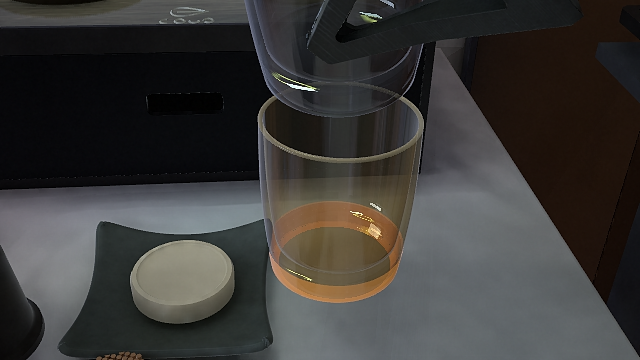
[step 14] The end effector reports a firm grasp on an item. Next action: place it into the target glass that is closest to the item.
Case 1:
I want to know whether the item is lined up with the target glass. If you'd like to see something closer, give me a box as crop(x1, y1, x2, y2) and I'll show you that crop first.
crop(140, 0, 420, 280)
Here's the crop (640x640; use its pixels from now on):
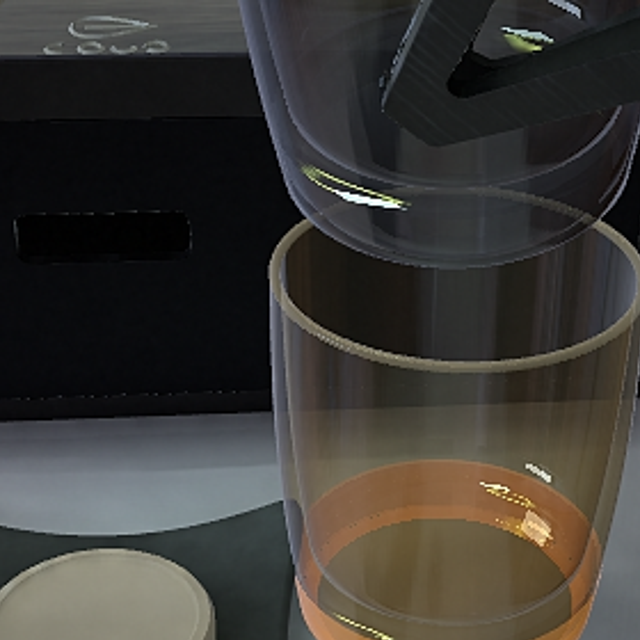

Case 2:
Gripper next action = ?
Swing the item's rear end 2.6° to the right and 12.9° further from the camera, pivoting on its lower end. Move the item 1.5 mm to the right and 3.0 mm further from the camera. Then guide it straight in.
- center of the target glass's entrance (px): x=459, y=266
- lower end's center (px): x=455, y=160
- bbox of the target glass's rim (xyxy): [280, 188, 636, 360]
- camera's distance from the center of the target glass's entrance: 31.1 cm
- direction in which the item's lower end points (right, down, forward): [0.03, 0.69, 0.72]
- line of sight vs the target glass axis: 61.6°
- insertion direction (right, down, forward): [-0.02, 0.83, 0.55]
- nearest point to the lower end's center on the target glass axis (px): x=464, y=153
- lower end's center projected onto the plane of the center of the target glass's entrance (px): x=451, y=273
